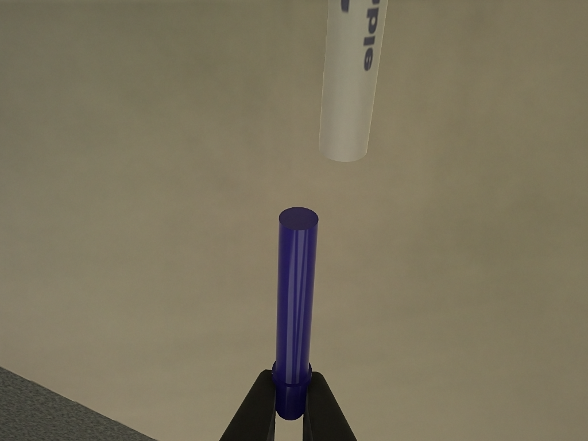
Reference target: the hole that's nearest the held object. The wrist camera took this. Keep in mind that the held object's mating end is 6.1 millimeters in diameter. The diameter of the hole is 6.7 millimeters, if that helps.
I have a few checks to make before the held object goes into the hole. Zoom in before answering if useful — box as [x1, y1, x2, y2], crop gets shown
[140, 121, 460, 441]
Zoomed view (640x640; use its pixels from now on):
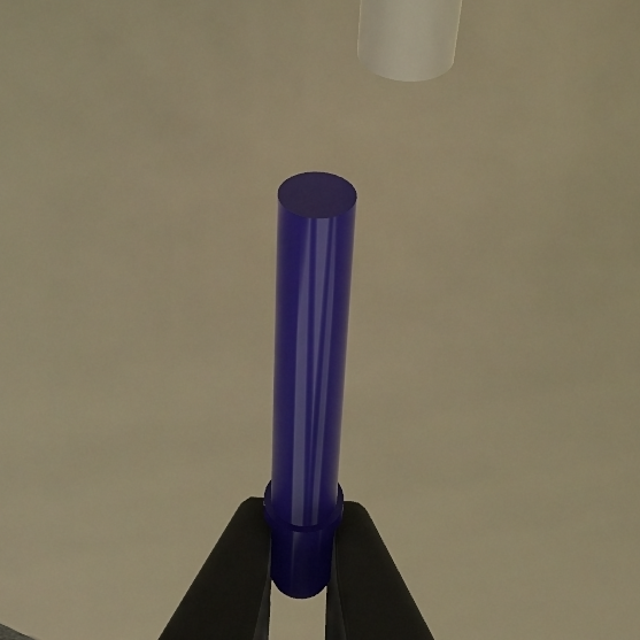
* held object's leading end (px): [317, 194]
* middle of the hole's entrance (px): [405, 54]
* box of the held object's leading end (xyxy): [277, 171, 356, 218]
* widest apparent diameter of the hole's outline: 81 px
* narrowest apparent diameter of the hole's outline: 43 px
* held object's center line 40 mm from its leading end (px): [302, 520]
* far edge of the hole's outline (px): [406, 33]
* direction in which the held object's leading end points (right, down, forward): [0.03, -0.80, -0.59]
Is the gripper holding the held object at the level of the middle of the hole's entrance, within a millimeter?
no
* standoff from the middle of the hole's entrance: 3 mm
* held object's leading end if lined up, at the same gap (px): [402, 86]
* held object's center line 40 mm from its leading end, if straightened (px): [304, 497]
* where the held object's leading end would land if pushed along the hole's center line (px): [318, 160]
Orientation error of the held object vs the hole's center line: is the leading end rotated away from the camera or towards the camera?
away
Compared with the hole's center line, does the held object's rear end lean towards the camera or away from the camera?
towards
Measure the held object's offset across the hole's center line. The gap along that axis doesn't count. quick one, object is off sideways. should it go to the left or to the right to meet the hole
to the right
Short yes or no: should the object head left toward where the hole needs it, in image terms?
No
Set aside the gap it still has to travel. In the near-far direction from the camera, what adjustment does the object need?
Move it farther from the camera.
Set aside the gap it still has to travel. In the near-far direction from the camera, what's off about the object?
It's too near the camera.
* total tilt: 4°
